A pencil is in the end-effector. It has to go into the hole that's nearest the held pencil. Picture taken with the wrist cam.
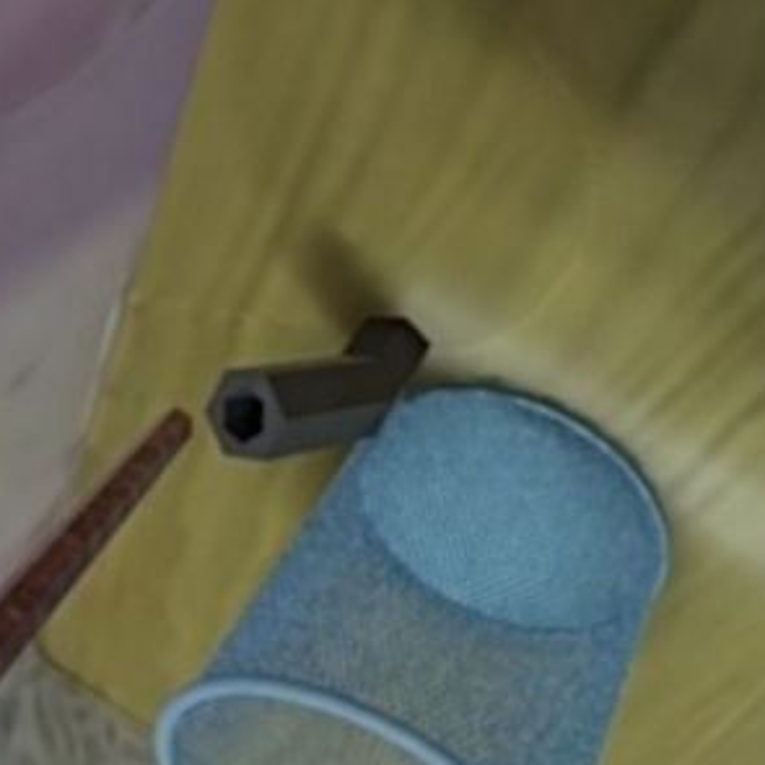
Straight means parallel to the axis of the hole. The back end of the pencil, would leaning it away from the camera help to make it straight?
Yes

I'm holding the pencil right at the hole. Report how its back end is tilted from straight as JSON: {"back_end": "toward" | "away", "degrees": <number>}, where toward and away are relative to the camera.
{"back_end": "toward", "degrees": 26}

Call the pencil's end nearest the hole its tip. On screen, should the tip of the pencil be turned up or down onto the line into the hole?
down

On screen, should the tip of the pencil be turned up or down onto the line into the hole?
down

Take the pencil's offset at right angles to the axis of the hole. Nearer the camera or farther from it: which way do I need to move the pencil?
Farther from it.

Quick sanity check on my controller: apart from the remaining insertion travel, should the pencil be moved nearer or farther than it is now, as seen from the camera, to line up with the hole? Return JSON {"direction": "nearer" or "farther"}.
{"direction": "farther"}
